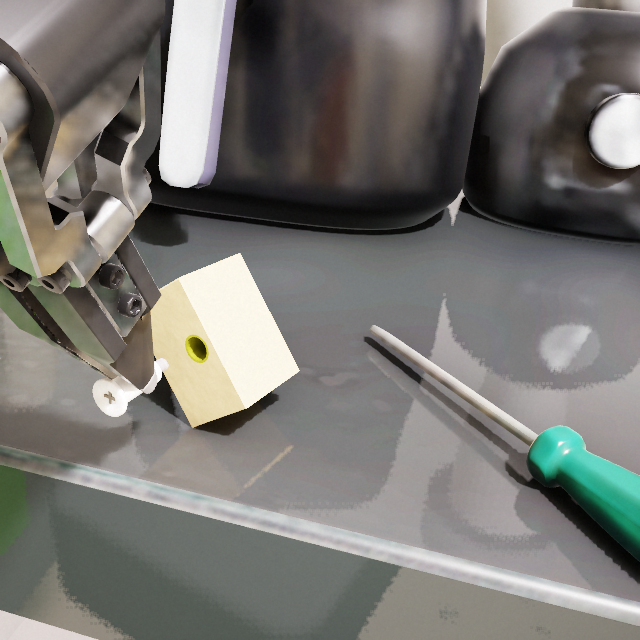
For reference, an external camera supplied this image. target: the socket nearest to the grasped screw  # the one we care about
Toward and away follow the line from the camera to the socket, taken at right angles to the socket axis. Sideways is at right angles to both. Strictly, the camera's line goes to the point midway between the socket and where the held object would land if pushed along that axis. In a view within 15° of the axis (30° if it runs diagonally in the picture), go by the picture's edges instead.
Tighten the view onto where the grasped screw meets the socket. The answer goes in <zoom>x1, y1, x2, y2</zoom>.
<zoom>50, 260, 240, 450</zoom>
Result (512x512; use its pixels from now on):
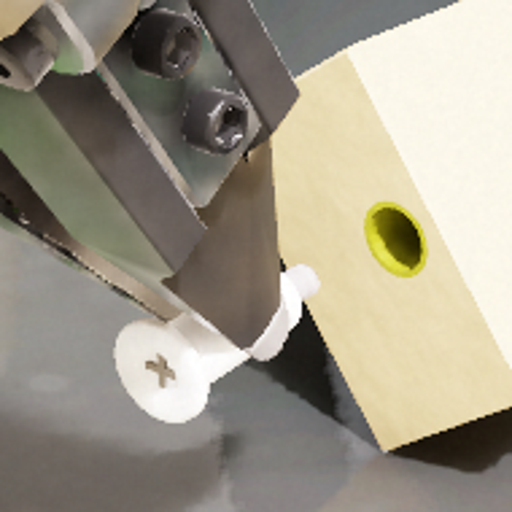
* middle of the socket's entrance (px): [395, 239]
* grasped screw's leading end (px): [307, 278]
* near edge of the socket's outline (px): [416, 228]
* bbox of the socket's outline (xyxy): [369, 207, 422, 271]
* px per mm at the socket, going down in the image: 8.6
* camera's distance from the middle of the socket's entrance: 21.5 cm
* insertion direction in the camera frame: [0.52, -0.33, 0.79]
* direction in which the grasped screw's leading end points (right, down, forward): [0.44, -0.35, 0.83]
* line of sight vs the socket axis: 48 degrees
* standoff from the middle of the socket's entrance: 16.3 mm
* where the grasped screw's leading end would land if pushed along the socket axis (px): [406, 224]
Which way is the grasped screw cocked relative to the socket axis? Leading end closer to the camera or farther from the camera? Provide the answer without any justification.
farther
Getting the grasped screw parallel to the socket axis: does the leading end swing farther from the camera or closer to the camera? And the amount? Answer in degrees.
4 degrees closer
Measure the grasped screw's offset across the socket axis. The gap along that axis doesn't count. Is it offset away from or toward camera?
Toward
